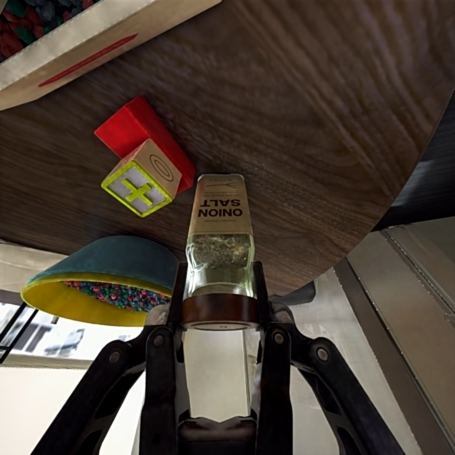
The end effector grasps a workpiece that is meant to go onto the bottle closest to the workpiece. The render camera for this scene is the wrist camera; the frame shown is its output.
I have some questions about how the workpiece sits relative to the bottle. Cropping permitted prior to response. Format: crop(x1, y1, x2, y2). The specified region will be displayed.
crop(170, 230, 300, 360)
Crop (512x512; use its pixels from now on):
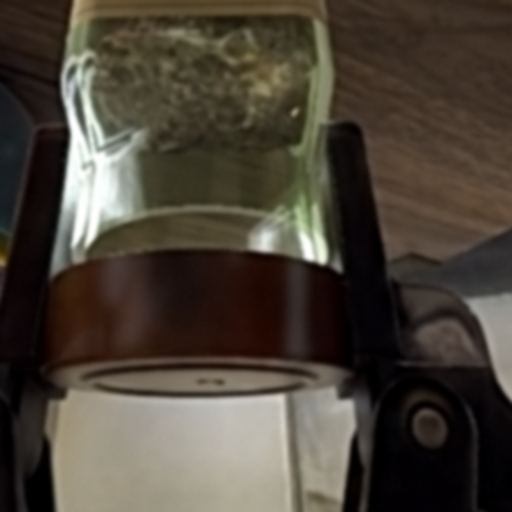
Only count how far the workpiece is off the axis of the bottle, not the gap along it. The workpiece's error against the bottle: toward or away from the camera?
Away
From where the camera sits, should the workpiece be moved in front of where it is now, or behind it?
in front
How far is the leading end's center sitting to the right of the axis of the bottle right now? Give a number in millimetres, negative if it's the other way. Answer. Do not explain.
0.1
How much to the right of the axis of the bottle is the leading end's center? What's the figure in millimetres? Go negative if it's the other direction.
0.1
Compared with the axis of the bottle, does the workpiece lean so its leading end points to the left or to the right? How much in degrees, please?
0 degrees
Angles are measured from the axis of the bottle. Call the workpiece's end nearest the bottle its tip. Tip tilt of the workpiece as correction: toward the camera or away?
As correction, the tip should be tilted 5° away from the camera.
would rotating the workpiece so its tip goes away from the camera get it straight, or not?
yes
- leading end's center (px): (201, 289)
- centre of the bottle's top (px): (200, 259)
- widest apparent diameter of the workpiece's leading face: 299 px
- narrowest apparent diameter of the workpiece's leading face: 72 px
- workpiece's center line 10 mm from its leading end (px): (200, 364)
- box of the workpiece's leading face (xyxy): [49, 247, 348, 319]
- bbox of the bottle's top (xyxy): [73, 205, 329, 301]
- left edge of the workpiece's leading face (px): (51, 290)
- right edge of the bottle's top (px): (328, 258)
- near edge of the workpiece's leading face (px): (201, 246)
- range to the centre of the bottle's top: 10.8 cm
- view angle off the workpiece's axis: 77 degrees
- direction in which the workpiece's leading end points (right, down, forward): [-0.01, -0.80, 0.60]
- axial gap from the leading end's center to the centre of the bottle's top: 3.0 mm
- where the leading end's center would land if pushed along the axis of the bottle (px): (201, 269)
